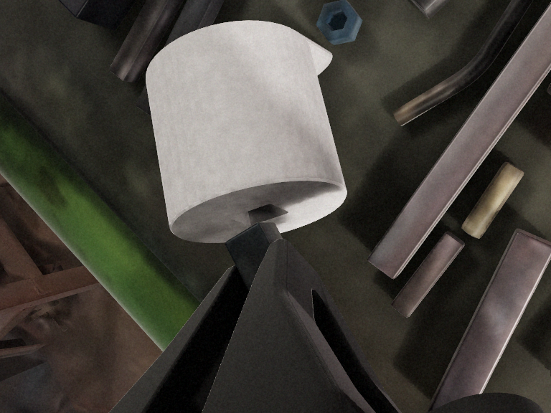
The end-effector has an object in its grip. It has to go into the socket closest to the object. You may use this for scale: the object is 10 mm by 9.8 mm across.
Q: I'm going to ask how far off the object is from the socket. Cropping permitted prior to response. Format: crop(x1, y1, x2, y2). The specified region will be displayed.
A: crop(190, 160, 350, 320)
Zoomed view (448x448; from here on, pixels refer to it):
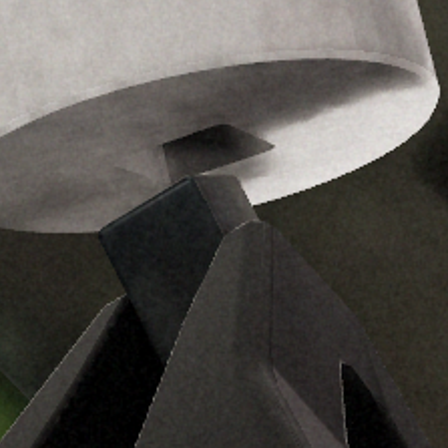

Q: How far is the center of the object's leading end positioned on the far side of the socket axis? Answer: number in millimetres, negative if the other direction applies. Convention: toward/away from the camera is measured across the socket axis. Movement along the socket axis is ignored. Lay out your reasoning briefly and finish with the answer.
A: Leading end at x=165, y=200, socket at x=195, y=155
Gap along the axis ≈ 5.7 mm
Pushed straight in, it lands at x=152, y=134
Its miss has a component of 28.7 px to the near side
Scale that way ≈ 3.51 px/mm
Offset = 28.7 / 3.51 = 8.2 mm
Answer: -8.2

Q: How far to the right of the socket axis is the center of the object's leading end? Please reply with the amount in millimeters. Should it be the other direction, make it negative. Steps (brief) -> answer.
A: Leading end at x=165, y=200, socket at x=195, y=155
Gap along the axis ≈ 5.7 mm
Pushed straight in, it lands at x=152, y=134
Its miss has a component of 38.0 px left
Scale that way ≈ 11.91 px/mm
Offset = 38.0 / 11.91 = 3.2 mm
Answer: -3.2

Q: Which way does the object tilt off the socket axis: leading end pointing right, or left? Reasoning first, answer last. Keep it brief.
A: Leading end at x=165, y=200
10 mm back along its center line: x=222, y=310
If it were straight, that would be at x=189, y=319
The difference has a component of 33.8 px right
At about 12.61 px/mm, that's 33.8 / 12.61 = 2.7 mm
Its rear end leans asin(2.7 / 10) = 16° that way, so its leading end points left
Answer: left

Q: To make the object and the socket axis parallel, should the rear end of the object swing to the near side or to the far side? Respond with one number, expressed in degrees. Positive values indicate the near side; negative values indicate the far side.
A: +5
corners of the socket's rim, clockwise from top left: x=107, y=163, x=223, y=122, x=279, y=147, x=169, y=184
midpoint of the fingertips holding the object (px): x=229, y=309
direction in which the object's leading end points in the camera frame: [-0.46, -0.87, 0.19]
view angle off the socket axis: 73°
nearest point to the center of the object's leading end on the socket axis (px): x=208, y=217
